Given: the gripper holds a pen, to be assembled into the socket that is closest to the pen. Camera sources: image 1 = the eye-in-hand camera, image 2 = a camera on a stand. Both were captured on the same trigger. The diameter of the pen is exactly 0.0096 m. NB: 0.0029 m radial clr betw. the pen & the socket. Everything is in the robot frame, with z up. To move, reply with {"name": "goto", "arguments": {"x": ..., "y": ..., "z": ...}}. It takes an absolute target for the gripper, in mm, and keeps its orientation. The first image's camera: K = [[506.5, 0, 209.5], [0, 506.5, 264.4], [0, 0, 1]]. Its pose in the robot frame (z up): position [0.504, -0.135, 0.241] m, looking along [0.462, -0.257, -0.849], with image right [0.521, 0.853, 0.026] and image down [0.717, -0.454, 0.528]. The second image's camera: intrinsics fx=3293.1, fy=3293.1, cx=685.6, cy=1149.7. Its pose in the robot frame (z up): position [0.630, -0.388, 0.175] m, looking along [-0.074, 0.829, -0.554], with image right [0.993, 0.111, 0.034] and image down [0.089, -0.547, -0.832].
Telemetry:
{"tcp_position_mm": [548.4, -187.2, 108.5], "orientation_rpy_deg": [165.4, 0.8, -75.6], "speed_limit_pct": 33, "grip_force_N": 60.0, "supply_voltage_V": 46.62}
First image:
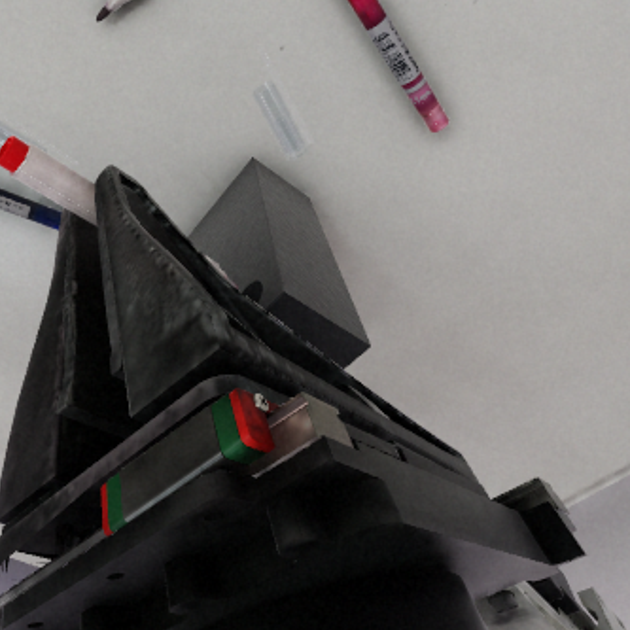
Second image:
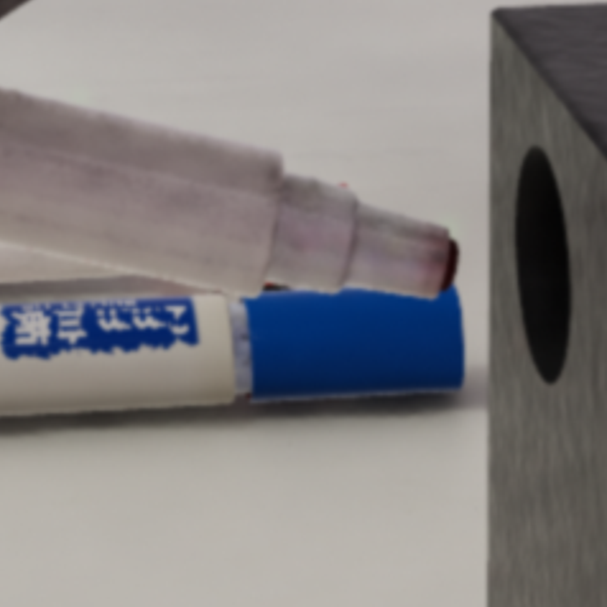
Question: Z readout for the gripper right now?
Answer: 108.5 mm
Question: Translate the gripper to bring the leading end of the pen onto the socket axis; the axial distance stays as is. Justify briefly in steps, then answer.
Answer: Now at [548.4, -187.2, 108.5]
Move by [0.2, -0.5, -0.1]
x: 548.4 + 0.2 = 548.6
y: -187.2 - 0.5 = -187.7
z: 108.5 - 0.1 = 108.4
Final answer: {"name": "goto", "arguments": {"x": 548.6, "y": -187.7, "z": 108.4}}
